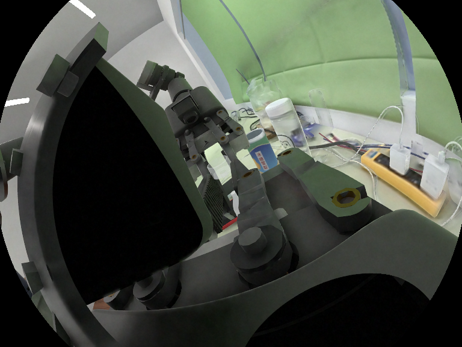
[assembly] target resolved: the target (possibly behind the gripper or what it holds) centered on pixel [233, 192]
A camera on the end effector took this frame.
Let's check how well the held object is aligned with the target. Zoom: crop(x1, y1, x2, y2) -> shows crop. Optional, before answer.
crop(170, 130, 270, 230)
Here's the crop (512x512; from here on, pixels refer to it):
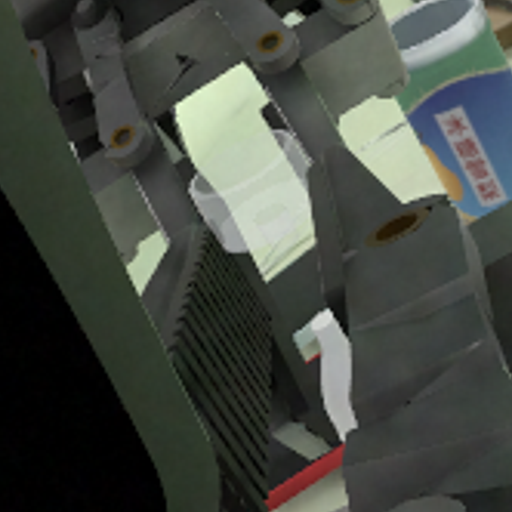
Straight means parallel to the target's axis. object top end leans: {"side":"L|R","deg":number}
{"side":"R","deg":3}
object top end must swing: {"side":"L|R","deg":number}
{"side":"L","deg":3}
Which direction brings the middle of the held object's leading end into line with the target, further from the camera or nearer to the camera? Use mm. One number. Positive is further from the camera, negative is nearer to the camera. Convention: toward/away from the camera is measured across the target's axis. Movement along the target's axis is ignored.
-6.2
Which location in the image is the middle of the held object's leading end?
(285, 241)
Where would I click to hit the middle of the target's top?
(322, 320)
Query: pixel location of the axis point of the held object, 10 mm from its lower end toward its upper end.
(258, 195)
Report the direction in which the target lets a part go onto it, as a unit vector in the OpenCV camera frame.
[0.49, 0.75, 0.44]
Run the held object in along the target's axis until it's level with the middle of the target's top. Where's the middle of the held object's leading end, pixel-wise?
(323, 297)
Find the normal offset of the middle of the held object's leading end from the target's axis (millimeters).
6.7 mm
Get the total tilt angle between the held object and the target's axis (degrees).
4 deg
